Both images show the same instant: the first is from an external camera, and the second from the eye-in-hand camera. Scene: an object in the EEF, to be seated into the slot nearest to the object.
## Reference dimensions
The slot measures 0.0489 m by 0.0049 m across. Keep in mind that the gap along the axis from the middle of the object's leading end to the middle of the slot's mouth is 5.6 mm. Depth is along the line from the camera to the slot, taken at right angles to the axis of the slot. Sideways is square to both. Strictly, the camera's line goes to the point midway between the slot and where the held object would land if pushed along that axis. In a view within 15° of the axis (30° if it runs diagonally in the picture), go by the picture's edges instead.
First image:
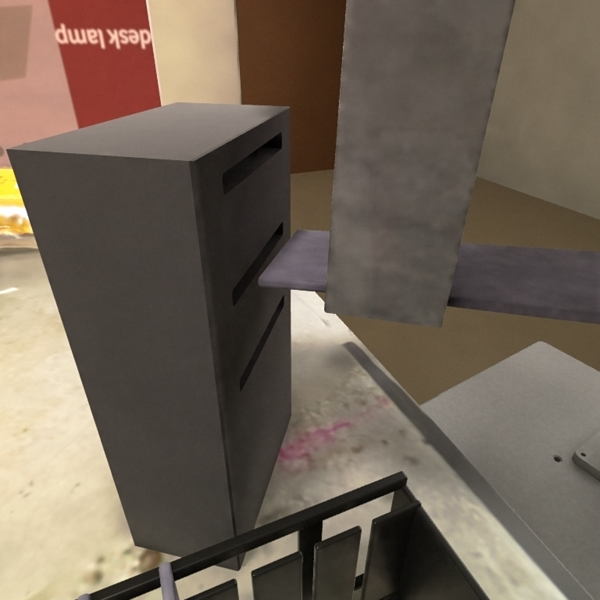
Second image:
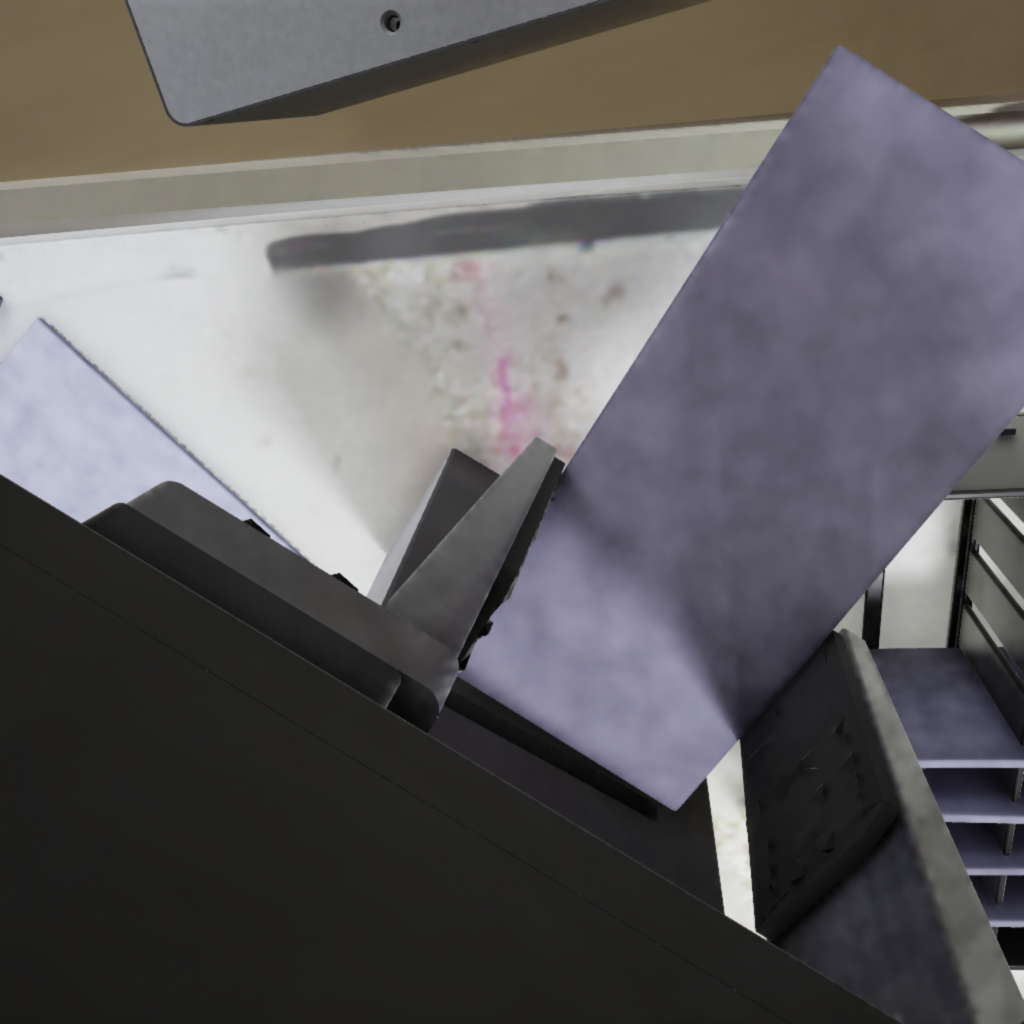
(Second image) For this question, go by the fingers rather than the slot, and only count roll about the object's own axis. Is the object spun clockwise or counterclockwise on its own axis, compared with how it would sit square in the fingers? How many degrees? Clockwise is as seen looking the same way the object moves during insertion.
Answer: clockwise, 1°
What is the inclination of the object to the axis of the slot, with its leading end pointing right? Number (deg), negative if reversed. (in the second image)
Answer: 2
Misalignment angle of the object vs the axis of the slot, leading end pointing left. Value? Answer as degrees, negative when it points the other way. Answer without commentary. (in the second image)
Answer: -2
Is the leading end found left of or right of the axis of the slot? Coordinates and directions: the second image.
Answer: right
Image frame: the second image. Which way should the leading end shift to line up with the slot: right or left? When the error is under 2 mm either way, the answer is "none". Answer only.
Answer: none
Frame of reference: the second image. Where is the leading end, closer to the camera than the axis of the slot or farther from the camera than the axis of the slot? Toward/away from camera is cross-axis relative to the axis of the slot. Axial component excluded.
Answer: closer
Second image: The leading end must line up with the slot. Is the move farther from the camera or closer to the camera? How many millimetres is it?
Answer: farther, 2 mm
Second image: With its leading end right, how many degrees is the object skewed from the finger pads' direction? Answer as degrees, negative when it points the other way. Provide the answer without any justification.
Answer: 0
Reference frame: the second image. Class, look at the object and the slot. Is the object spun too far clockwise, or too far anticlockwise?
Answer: clockwise
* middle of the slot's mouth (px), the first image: (261, 258)
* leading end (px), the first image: (279, 253)
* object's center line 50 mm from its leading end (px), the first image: (461, 270)
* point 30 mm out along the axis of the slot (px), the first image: (365, 269)
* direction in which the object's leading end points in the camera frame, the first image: [-0.98, -0.11, 0.16]
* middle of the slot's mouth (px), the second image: (540, 748)
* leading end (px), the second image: (558, 736)
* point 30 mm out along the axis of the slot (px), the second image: (638, 626)
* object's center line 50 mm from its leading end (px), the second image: (729, 506)
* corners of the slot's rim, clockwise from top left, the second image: (421, 673), (656, 804), (658, 823), (415, 689)
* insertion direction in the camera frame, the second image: [-0.51, 0.76, 0.40]
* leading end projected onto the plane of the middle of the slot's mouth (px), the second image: (541, 758)
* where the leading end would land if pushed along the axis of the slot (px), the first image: (261, 251)
